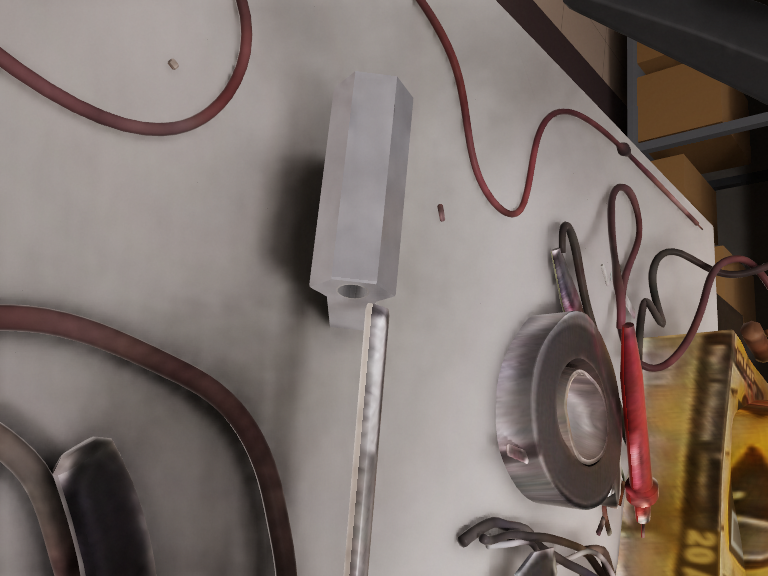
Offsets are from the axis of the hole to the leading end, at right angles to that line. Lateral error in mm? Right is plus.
6.1 mm
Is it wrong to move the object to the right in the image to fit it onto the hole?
Yes
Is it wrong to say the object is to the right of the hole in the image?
No
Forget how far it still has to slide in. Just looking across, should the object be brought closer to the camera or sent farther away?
closer
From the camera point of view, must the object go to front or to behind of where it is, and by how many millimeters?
To front, 2.0 mm
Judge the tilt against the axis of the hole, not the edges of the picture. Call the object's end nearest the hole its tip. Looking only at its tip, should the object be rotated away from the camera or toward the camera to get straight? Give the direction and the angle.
Away from the camera, 5°
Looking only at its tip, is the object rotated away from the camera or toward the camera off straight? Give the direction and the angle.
Toward the camera, 5°
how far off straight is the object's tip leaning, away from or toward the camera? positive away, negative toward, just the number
-5°
